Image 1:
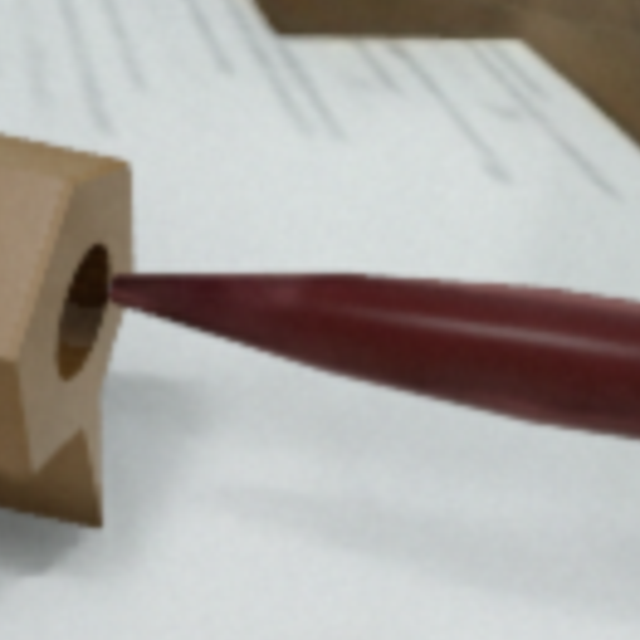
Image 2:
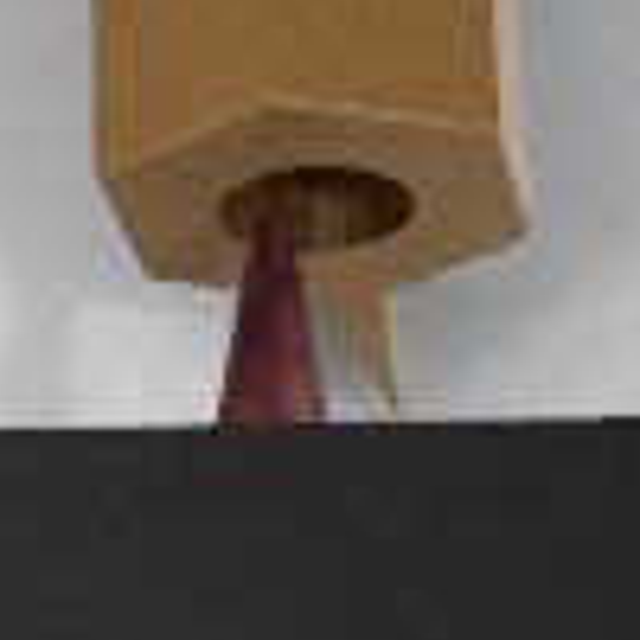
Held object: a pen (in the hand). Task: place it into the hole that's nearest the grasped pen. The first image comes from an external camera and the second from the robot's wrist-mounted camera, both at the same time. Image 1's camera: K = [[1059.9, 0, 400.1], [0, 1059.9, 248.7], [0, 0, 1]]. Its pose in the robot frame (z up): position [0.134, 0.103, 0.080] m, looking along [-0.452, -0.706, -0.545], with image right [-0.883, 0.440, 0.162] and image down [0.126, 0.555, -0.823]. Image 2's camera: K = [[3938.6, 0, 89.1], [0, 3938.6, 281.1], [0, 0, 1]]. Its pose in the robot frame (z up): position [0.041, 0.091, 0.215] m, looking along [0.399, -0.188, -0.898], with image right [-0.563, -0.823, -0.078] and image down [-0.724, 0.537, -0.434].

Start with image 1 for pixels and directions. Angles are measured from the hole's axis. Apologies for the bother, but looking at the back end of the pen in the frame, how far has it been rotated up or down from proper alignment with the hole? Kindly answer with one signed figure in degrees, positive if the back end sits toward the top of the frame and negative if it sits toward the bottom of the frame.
+3°

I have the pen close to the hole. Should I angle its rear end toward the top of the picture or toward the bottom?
Bottom

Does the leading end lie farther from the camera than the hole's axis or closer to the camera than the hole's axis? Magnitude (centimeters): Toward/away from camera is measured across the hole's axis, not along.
0.5 cm closer

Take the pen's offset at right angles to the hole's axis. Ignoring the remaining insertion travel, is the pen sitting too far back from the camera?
No.

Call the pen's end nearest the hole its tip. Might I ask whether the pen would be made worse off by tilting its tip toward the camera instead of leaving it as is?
No

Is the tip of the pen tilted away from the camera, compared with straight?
Yes
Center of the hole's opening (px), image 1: [84, 311]
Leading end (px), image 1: [106, 287]
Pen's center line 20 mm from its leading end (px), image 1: [391, 331]
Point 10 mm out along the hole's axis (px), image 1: [217, 340]
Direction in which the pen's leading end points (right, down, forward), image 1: [-0.99, -0.15, 0.08]
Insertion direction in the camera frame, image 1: [-0.98, -0.21, 0.02]
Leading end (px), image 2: [270, 216]
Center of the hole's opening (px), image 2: [315, 210]
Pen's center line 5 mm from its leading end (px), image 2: [271, 300]
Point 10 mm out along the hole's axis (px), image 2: [321, 383]
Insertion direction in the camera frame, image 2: [0.00, -0.90, 0.44]
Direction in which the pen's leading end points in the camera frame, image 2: [0.02, -0.86, 0.51]
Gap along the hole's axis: 0.2 cm
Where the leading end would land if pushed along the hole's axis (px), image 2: [269, 173]
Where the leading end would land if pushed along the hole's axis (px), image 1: [72, 280]
